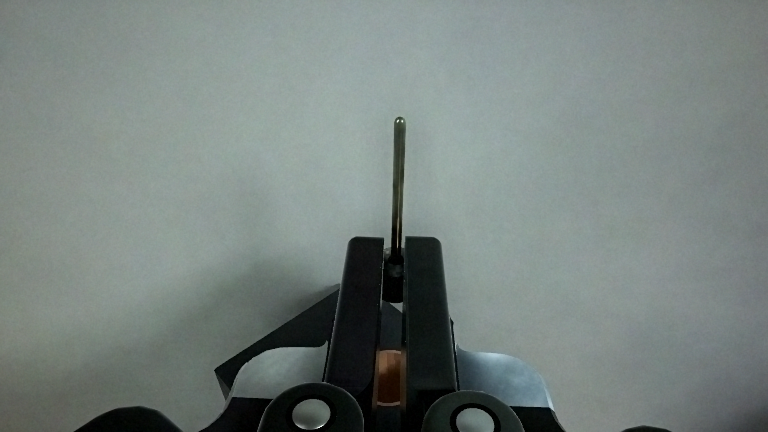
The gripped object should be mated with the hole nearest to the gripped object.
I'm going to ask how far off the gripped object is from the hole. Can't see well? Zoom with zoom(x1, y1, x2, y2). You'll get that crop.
zoom(220, 72, 580, 432)
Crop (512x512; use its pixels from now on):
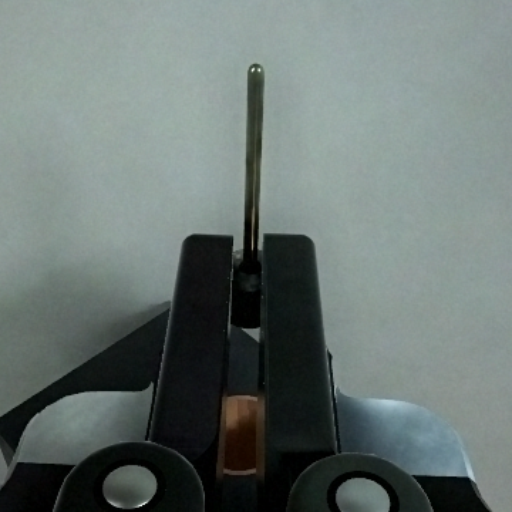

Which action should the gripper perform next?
Swing the gripped object's rear end 3° to the left and 5° away from the viewer, pivoting on its leading end. Shift the gripped object 2.2 mm to the left and 7.9 mm toward the viewer. Then guide it straight in.

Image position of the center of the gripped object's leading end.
(248, 308)

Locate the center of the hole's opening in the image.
(240, 433)

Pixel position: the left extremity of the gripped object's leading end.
(219, 308)

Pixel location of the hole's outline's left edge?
(197, 435)

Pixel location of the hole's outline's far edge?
(238, 398)

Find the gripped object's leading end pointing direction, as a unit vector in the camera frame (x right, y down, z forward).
[-0.01, 0.73, 0.68]

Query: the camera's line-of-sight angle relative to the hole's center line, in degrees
36

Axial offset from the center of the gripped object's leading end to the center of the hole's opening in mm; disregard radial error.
16.7 mm

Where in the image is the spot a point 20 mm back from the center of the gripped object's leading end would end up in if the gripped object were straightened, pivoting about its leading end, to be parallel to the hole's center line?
(243, 190)

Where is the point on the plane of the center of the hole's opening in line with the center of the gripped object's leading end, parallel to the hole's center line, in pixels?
(252, 387)

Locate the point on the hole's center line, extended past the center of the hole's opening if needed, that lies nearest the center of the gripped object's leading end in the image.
(234, 353)

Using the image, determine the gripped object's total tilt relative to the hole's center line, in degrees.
6

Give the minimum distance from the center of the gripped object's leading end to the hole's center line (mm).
8.2
